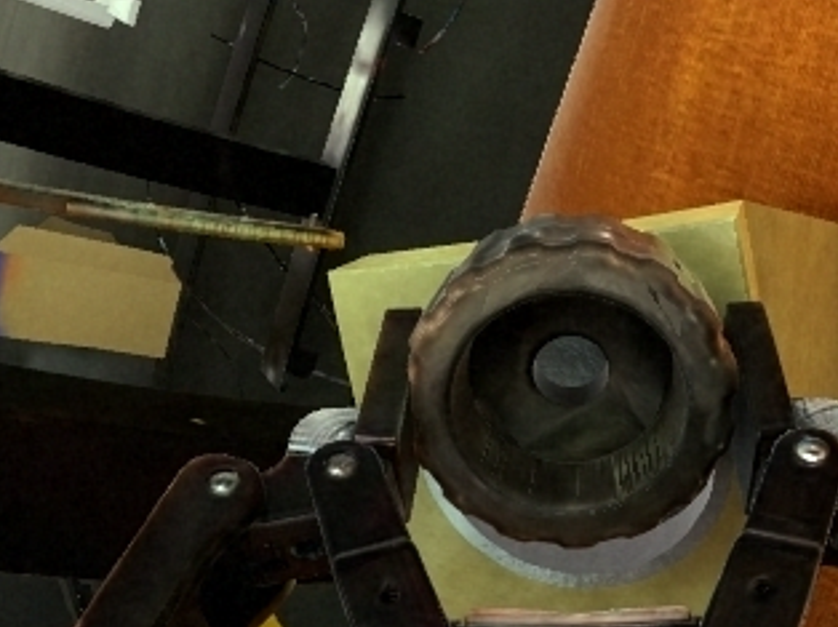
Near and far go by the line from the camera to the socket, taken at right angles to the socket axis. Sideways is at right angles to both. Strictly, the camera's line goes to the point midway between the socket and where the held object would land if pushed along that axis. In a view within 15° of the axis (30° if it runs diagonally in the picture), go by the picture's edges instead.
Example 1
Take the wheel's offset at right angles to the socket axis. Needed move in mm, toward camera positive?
-24 mm
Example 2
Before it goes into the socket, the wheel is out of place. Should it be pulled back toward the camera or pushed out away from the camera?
Pushed out
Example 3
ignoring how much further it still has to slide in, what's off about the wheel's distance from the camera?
it's too close
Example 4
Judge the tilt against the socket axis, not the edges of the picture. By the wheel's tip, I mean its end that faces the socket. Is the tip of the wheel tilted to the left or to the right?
The tip is tilted to the left.
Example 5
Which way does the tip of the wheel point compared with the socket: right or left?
Left
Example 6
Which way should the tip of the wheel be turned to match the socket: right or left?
Right
